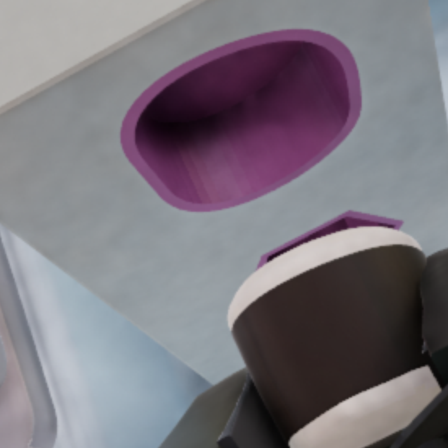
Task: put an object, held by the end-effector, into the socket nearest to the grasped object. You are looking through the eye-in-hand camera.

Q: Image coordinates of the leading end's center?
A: [314, 273]
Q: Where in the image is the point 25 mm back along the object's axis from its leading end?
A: [375, 402]
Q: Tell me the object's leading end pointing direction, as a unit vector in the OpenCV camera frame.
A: [-0.39, -0.87, 0.29]
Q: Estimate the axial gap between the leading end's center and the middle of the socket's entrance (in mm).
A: 30.3 mm
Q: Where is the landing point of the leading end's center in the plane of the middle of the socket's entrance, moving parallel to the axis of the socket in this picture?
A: [247, 133]
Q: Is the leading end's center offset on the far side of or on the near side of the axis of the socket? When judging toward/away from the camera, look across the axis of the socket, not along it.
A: Far side
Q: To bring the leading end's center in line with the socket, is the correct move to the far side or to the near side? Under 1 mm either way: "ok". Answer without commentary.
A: Near side
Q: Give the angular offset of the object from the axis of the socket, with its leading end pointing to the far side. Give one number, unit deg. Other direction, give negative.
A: -1.1
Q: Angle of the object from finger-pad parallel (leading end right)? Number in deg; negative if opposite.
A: -1.3
